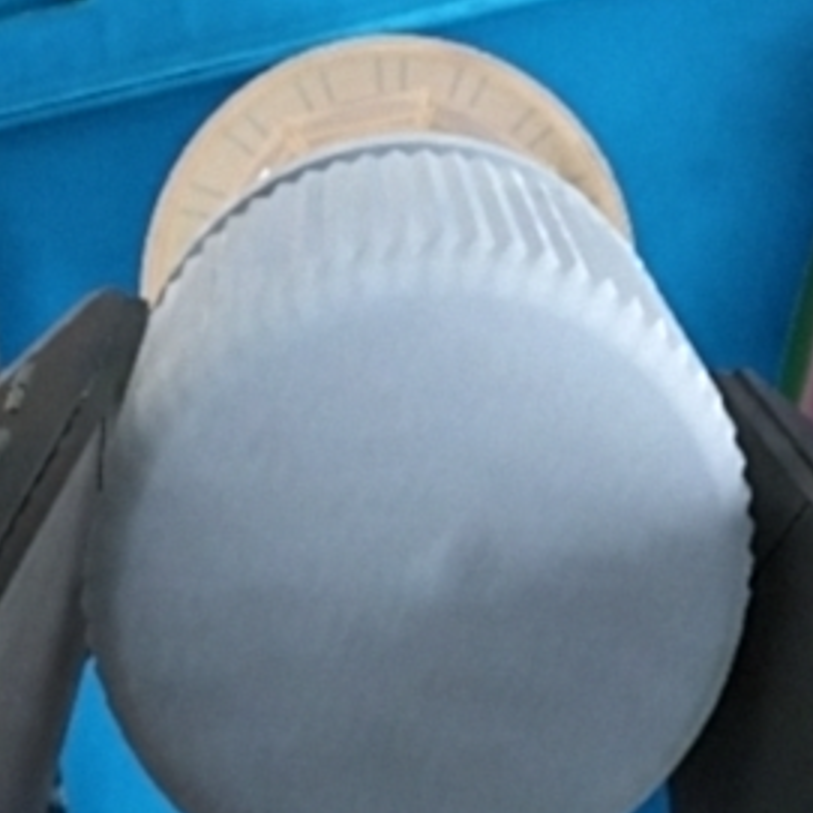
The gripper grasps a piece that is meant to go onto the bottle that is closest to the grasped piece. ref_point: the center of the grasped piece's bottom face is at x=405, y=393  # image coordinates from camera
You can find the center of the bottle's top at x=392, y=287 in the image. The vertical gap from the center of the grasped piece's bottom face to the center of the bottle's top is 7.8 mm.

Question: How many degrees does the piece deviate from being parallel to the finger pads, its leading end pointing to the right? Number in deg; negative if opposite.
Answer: 0

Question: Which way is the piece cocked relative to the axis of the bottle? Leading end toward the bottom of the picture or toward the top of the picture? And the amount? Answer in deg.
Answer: 16 degrees up

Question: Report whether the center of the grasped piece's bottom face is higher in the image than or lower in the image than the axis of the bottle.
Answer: Lower

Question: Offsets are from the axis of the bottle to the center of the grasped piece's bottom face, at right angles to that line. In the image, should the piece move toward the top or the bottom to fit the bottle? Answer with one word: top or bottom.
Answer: top

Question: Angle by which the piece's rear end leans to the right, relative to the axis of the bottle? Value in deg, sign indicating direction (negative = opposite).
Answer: 2

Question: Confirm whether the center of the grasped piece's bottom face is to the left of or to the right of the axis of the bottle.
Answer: Right

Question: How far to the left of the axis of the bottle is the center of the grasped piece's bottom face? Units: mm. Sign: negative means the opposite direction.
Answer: -1.0
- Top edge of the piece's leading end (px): x=415, y=131
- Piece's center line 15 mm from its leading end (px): x=419, y=505
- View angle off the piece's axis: 21 degrees
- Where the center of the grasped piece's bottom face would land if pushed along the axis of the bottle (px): x=404, y=383
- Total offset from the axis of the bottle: 6.1 mm
